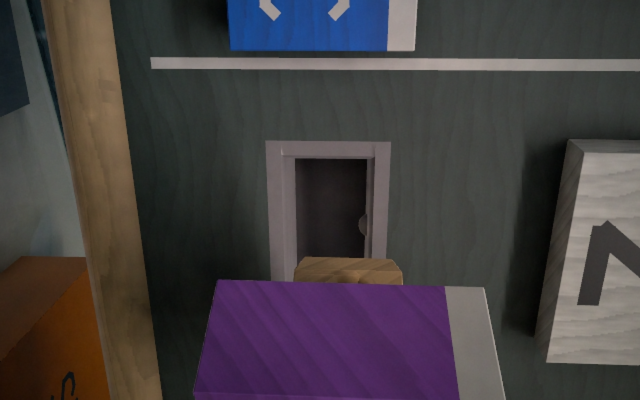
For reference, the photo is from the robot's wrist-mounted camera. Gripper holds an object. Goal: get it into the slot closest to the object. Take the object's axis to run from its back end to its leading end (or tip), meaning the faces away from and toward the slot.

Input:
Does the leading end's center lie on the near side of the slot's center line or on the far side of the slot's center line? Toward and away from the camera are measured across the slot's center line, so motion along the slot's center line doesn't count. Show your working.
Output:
Leading end at x=346, y=319, slot at x=327, y=241
Gap along the axis ≈ 28.7 mm
Pushed straight in, it lands at x=347, y=251
Its miss has a component of 8.9 px to the far side
Scale that way ≈ 3.73 px/mm
Offset = 8.9 / 3.73 = 2.4 mm
Final answer: far side

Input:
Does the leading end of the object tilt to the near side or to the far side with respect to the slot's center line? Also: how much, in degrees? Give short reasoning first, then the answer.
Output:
Leading end at x=346, y=319
10 mm back along its center line: x=345, y=365
If it were straight, that would be at x=345, y=351
The difference has a component of 16.3 px to the far side
At about 4.52 px/mm, that's 16.3 / 4.52 = 3.6 mm
Its back end leans asin(3.6 / 10) = 21° that way, so its leading end points to the near side
Final answer: near side, 21°
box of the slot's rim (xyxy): [283, 157, 373, 316]
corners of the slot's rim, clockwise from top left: x=283, y=157, x=373, y=158, x=367, y=316, x=287, y=314
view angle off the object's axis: 55°
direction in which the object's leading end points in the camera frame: [0.05, -0.69, 0.72]
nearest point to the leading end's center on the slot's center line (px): x=322, y=307
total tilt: 21°
